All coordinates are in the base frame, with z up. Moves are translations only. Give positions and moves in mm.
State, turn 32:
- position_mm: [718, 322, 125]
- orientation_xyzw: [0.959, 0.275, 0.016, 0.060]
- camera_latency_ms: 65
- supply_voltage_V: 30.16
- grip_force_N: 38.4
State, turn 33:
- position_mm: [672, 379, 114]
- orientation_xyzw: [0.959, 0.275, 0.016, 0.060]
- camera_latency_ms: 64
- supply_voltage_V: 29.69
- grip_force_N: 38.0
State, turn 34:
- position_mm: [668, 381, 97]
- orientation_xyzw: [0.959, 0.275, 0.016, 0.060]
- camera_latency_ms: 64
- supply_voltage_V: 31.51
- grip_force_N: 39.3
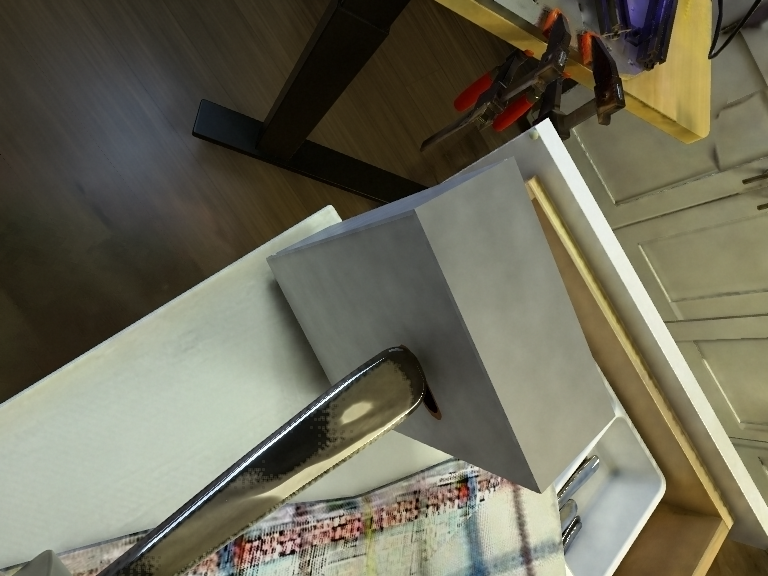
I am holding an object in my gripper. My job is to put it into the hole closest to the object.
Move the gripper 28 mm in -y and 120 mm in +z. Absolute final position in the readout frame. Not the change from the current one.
[668, 353, 217]
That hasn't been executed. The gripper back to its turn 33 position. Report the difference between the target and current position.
[4, -2, 17]
